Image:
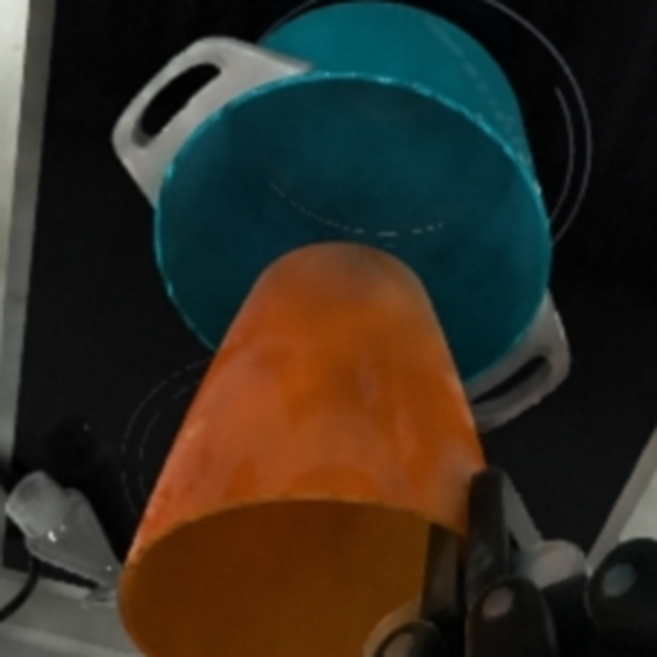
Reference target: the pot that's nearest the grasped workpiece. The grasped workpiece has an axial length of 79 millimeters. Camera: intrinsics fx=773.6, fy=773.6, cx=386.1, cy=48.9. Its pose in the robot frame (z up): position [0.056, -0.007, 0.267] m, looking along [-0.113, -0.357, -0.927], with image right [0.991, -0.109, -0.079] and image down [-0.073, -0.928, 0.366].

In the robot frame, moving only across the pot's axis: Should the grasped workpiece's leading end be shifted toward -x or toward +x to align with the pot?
+x

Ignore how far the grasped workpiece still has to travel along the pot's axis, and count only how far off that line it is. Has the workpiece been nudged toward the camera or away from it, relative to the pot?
Away from it

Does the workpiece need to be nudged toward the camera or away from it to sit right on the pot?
Toward it

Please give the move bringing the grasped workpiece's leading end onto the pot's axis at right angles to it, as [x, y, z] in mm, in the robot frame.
[3.6, 13.3, 0.0]

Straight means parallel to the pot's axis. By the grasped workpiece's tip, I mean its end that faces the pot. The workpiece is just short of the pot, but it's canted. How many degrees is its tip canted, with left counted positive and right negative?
+5.4°

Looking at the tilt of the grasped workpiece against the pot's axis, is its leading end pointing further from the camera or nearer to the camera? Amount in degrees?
5.8° nearer

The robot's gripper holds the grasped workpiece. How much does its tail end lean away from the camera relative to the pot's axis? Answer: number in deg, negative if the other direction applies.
5.8

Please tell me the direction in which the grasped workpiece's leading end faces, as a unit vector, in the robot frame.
[-0.06, 0.12, -0.99]

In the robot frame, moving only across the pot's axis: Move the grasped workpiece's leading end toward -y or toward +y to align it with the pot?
+y
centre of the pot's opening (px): [349, 256]
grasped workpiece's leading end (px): [340, 307]
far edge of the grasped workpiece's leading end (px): [327, 368]
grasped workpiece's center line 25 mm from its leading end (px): [334, 382]
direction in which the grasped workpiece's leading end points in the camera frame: [0.00, -0.47, 0.88]
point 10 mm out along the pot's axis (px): [344, 278]
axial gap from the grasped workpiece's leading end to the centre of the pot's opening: 5.7 mm
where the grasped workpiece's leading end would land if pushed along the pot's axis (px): [342, 294]
